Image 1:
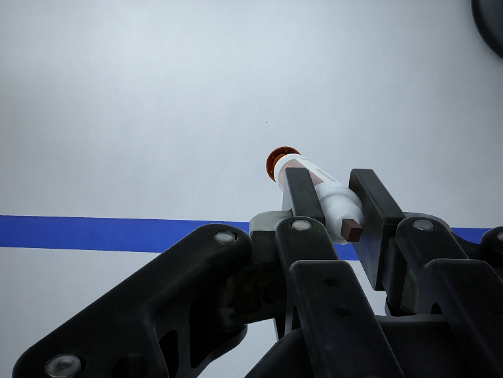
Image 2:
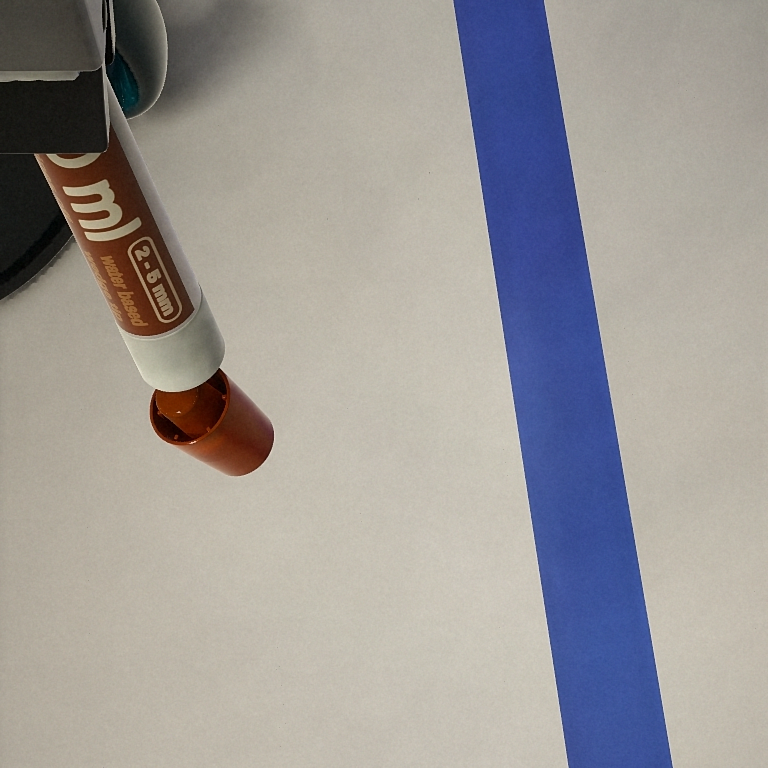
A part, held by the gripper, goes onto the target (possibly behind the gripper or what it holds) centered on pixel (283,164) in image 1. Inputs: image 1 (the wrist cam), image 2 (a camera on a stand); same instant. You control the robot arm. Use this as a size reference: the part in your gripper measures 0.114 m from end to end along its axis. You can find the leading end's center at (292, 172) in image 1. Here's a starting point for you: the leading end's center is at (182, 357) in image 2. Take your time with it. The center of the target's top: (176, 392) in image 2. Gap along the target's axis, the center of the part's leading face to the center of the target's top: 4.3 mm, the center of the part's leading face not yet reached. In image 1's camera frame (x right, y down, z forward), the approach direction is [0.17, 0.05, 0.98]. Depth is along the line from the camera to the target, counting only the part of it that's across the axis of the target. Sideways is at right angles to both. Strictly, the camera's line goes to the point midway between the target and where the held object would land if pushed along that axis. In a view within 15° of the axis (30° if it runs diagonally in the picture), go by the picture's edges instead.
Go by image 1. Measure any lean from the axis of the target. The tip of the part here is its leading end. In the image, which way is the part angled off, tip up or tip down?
Tip up
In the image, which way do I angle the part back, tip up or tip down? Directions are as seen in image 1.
Tip down
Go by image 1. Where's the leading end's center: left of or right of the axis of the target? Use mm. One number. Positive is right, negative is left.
5
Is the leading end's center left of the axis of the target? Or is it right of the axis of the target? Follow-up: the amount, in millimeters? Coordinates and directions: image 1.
right, 5 mm
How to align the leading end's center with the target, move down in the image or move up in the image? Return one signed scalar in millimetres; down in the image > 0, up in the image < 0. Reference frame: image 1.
-4
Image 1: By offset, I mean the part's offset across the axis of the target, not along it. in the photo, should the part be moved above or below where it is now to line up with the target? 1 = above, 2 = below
1
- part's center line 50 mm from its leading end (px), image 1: (311, 191)
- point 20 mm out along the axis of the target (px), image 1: (278, 159)
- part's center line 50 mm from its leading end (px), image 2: (103, 185)
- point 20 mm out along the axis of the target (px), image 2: (125, 354)
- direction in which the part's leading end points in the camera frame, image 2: [0.23, 0.61, 0.76]
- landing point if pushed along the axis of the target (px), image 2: (193, 365)
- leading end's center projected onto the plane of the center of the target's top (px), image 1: (293, 173)
